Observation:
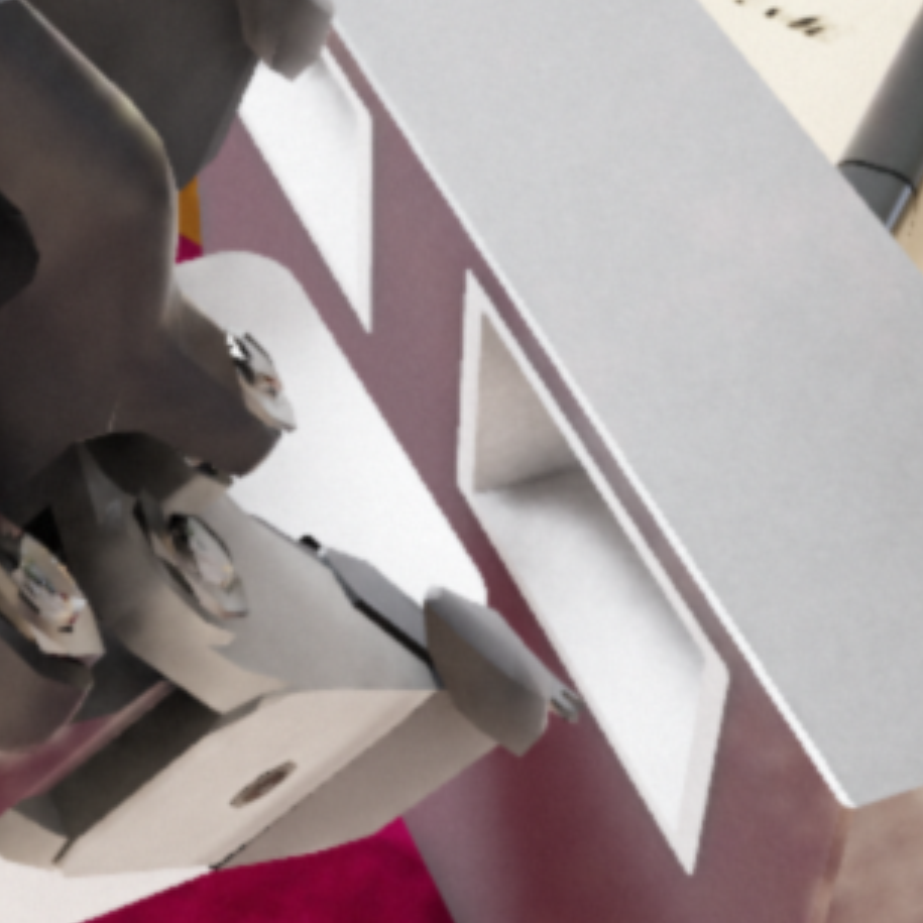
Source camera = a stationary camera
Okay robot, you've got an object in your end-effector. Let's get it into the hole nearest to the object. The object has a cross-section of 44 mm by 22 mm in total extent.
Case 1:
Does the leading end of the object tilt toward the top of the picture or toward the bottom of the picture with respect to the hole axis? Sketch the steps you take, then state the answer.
Leading end at (376, 501)
10 mm back along its center line: (270, 537)
If it were straight, that would be at (266, 529)
The difference has a component of 8.6 px toward the bottom of the picture
At about 11.91 px/mm, that's 8.6 / 11.91 = 0.7 mm
Its tail end leans asin(0.7 / 10) = 4° that way, so its leading end points toward the top of the picture
So: up

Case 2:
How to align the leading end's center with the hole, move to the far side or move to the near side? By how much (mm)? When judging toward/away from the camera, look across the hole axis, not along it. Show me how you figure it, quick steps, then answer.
Leading end at (376, 501), hole at (576, 566)
Gap along the axis ≈ 16.3 mm
Pushed straight in, it lands at (548, 456)
Its miss has a component of 0.6 px to the near side
Scale that way ≈ 3.8 px/mm
Offset = 0.6 / 3.8 = 0.2 mm
So: far side, 0.2 mm

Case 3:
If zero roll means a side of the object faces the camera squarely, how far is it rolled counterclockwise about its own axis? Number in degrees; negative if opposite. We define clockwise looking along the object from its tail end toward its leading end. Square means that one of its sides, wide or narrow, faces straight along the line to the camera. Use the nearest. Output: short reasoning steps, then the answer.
Across its leading end, its midline runs from (274, 334) to (486, 681)
Square to the camera, that would run from (297, 275) to (453, 720)
So it's rolled about 33° counterclockwise
So: 33

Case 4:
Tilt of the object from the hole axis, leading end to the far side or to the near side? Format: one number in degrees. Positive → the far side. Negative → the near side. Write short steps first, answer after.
If it were straight, the object would be seen about 75° from end-on
It's seen about 71° from end-on
Its tail end leans 75 - 71 = 4° to the near side, so its leading end points to the far side
So: 4

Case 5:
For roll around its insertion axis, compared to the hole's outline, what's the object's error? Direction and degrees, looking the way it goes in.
Clockwise 9°

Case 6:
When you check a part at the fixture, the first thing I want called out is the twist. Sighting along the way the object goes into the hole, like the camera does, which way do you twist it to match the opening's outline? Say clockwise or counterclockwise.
counterclockwise
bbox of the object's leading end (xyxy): [269, 248, 502, 750]
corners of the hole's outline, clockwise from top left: (481, 306), (705, 656), (675, 835), (472, 493)
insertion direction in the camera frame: [0.90, -0.28, 0.34]
